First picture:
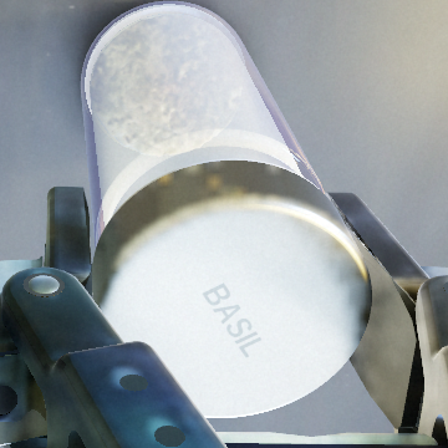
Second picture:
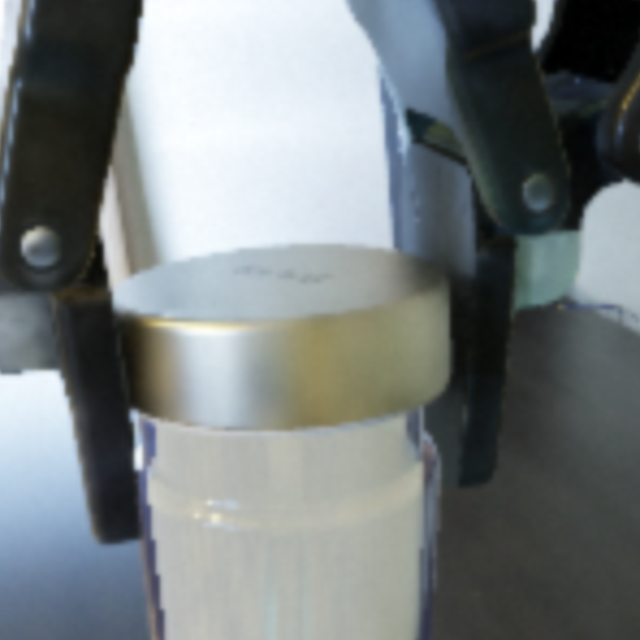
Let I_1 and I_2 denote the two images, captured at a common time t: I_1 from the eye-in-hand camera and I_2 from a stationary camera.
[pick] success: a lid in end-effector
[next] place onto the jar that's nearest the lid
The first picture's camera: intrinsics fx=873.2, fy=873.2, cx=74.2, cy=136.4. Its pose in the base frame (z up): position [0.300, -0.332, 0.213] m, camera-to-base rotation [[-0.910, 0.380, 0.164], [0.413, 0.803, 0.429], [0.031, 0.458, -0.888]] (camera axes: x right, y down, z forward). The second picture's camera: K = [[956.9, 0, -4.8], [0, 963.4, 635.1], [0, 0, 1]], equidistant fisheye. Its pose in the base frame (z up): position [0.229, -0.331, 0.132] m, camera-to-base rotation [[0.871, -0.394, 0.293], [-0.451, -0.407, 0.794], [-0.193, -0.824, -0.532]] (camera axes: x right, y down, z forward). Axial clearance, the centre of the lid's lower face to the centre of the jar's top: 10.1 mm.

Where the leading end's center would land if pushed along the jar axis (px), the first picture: [209, 236]
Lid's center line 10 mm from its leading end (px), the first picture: [230, 305]
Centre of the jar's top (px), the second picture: [282, 443]
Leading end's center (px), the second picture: [285, 375]
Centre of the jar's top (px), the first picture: [213, 240]
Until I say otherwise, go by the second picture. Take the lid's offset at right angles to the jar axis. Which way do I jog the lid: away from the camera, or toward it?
away
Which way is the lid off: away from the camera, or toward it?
toward
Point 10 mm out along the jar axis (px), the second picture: [277, 374]
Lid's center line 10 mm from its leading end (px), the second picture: [278, 303]
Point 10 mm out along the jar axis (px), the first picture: [223, 272]
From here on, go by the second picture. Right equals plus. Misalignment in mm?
1.0 mm
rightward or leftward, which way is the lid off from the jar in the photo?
rightward
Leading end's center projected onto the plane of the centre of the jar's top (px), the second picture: [289, 444]
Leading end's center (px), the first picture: [219, 268]
